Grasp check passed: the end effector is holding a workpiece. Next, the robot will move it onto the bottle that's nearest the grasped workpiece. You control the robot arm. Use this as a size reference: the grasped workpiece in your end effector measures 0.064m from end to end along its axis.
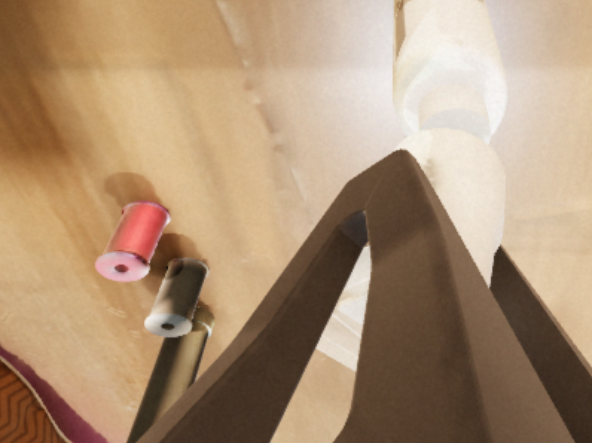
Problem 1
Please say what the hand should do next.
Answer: Swing the workpiece's back end 10° right and 5° to the far side, pivoting on its leading end. Move the workpiece 2.7 mm right and 1.5 mm to the near side. Then guide it straight on.
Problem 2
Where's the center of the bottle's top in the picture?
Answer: (455, 136)
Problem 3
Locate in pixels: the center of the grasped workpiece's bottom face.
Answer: (446, 173)
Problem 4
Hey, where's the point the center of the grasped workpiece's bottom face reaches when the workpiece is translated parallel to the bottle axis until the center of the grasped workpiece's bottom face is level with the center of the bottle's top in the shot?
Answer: (443, 142)
